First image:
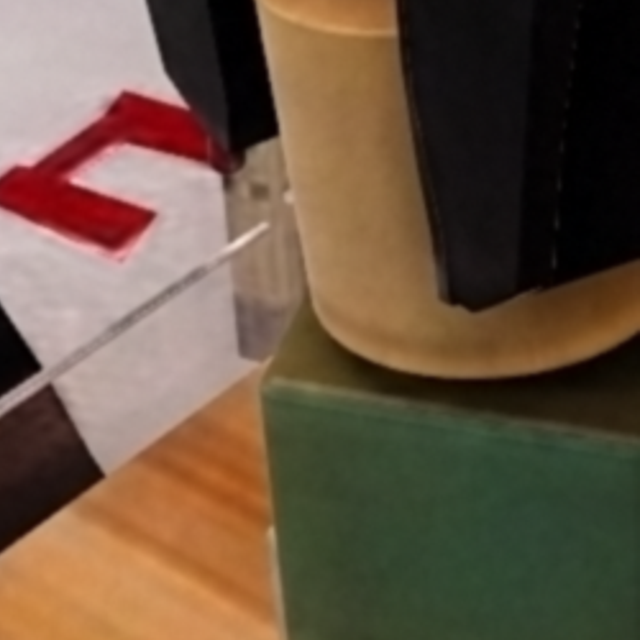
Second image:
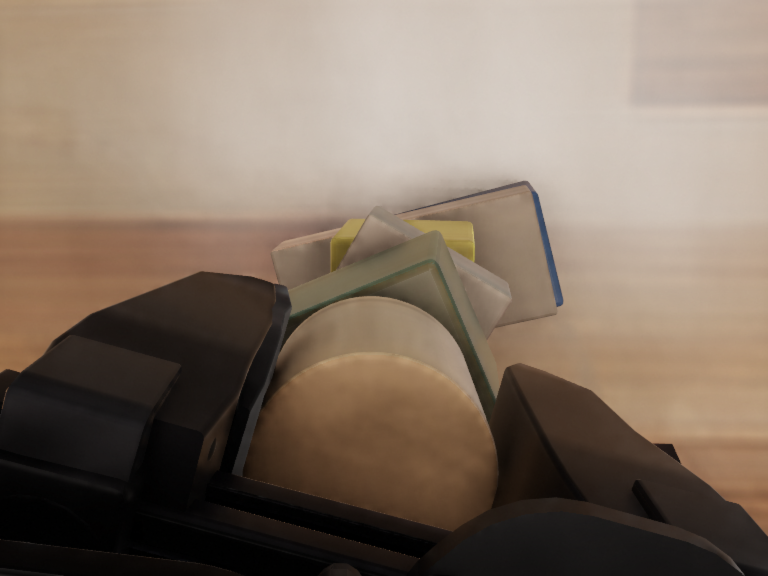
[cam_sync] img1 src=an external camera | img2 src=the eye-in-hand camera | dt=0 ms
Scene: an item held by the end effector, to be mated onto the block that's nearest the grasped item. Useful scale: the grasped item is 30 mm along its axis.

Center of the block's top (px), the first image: [486, 313]
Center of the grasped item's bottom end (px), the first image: [489, 282]
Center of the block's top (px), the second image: [374, 383]
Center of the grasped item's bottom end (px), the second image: [371, 392]
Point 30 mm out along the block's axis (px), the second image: [350, 465]
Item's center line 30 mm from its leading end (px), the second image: [370, 476]
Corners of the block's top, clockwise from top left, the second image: [240, 336], [435, 257], [508, 430], [317, 501]
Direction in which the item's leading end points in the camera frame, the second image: [-0.01, -0.19, 0.98]
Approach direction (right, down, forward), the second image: [0.08, -0.21, 0.98]
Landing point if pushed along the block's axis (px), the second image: [373, 385]
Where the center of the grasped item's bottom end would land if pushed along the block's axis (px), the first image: [491, 312]

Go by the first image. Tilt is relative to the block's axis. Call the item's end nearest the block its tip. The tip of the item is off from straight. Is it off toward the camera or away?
toward

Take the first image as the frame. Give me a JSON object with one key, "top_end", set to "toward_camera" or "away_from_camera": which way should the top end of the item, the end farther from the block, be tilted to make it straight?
{"top_end": "toward_camera"}

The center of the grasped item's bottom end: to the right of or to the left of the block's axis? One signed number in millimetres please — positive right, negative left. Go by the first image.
0.4

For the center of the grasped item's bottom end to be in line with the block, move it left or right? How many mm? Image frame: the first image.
Left, 0.4 mm

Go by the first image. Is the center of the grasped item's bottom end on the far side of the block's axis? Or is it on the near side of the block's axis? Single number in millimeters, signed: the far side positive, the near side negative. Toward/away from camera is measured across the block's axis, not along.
0.2

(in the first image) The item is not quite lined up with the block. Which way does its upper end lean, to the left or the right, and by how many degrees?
To the left, 4.7°

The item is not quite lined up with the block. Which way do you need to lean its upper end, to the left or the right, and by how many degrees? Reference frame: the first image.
To the right, 4.7°

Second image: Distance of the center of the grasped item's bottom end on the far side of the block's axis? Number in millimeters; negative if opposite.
0.4
